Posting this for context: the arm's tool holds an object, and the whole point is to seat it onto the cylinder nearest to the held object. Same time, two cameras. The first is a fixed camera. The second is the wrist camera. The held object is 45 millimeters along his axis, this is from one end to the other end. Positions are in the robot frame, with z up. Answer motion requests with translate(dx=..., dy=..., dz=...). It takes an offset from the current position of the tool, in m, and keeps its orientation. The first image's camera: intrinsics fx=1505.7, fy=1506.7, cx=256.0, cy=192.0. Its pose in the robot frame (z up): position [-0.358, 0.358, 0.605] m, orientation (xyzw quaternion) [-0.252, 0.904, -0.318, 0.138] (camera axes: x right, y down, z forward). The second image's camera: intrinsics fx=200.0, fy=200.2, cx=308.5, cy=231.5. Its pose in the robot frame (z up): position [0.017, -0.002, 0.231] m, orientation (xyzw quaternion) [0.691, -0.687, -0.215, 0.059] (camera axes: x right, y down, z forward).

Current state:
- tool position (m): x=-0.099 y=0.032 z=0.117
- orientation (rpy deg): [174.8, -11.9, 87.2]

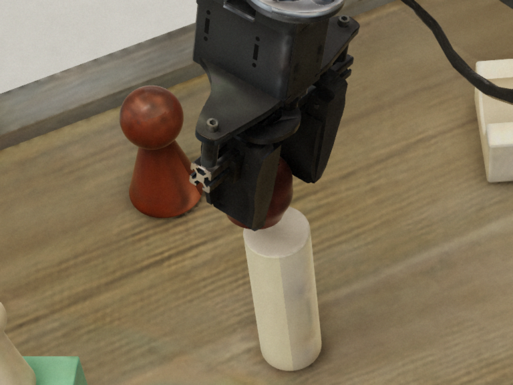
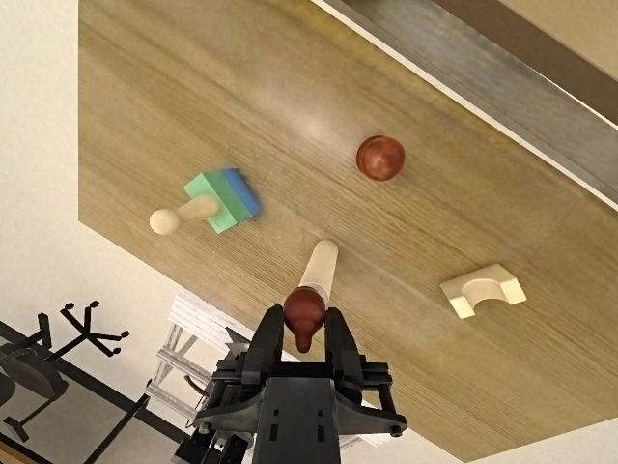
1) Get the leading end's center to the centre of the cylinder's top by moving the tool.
translate(dx=-0.008, dy=-0.003, dz=-0.012)

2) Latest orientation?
[174.8, -11.9, 87.2]
